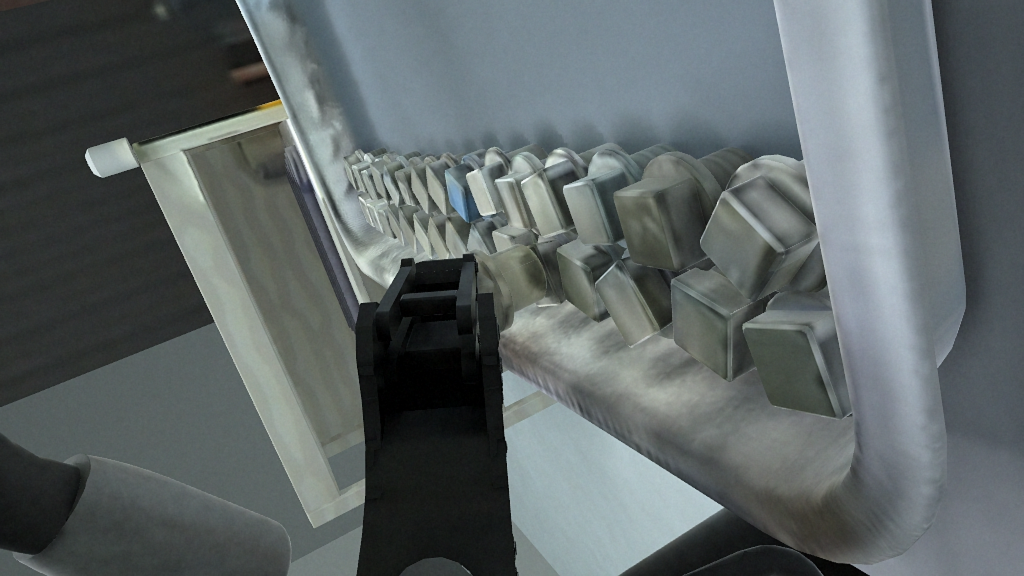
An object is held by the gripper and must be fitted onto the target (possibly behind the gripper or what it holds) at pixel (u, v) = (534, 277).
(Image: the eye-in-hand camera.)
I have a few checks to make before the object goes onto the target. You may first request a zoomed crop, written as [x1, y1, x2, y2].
[450, 200, 610, 360]
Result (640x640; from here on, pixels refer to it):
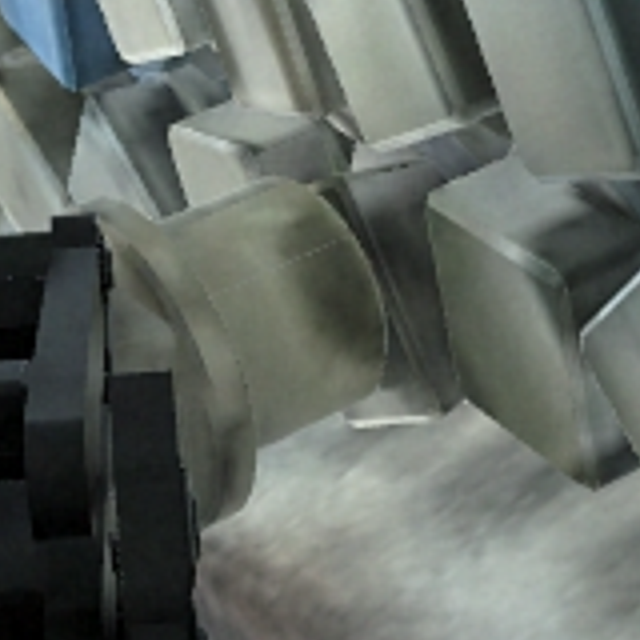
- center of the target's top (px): [339, 310]
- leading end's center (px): [320, 285]
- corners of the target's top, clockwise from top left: [248, 204], [335, 175], [438, 424], [342, 432]
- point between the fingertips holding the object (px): [6, 382]
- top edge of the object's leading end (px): [270, 174]
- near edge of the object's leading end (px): [375, 260]
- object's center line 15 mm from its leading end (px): [165, 355]
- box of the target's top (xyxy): [248, 175, 438, 432]
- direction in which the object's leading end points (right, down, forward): [0.82, -0.37, 0.44]
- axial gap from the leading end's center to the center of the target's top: 1.9 mm
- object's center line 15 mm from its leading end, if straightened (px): [156, 357]
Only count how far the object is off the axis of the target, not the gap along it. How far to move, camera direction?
3.4 mm away from the camera.
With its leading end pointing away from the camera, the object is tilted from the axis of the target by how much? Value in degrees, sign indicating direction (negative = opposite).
8
